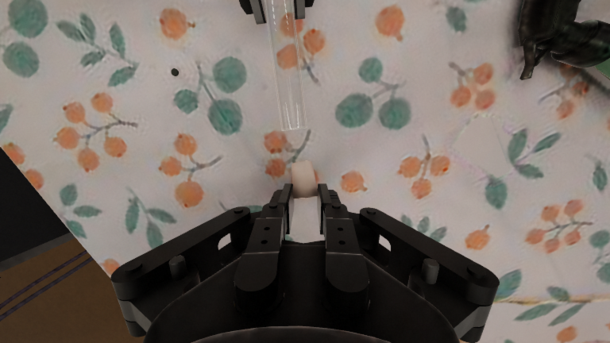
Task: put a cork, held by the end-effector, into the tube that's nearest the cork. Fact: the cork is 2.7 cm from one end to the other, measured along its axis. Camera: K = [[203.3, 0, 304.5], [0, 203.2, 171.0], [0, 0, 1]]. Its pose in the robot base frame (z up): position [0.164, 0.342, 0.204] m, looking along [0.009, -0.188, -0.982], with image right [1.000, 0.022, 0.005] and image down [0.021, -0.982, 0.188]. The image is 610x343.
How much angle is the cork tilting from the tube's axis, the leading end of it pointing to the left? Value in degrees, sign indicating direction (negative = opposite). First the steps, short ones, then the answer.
Leading end at (301, 162)
20 mm back along its center line: (304, 188)
If it were straight, that would be at (304, 187)
The difference has a component of 0.1 px to the left
At about 1.29 px/mm, that's 0.1 / 1.29 = 0.1 mm
Its back end leans asin(0.1 / 20) = 0° that way
Final answer: 0
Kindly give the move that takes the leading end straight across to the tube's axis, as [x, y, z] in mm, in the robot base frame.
[-2.5, -0.3, 0.4]
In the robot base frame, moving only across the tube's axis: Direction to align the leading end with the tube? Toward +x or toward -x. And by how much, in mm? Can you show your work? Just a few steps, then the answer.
Move to the right ≈ -2.5 mm, along [0.99, 0.14, -0.04]
Move further from the camera ≈ -0.3 mm, along [-0.04, -0.01, -1.00]
x: -2.5 × 0.99 + -0.3 × -0.04 = -2.5 mm
Final answer: -x, 2.5 mm
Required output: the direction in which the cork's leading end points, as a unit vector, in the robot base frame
[-0.14, 0.94, -0.32]
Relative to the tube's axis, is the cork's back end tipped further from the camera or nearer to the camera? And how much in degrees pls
Nearer, 19°
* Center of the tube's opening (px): (294, 129)
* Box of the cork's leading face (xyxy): [291, 160, 312, 165]
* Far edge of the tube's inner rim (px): (294, 129)
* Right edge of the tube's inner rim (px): (305, 128)
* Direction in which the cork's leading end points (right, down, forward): [-0.12, -0.98, 0.14]
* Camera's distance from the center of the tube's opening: 15.6 cm
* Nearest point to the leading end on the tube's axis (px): (298, 163)
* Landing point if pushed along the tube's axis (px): (297, 129)
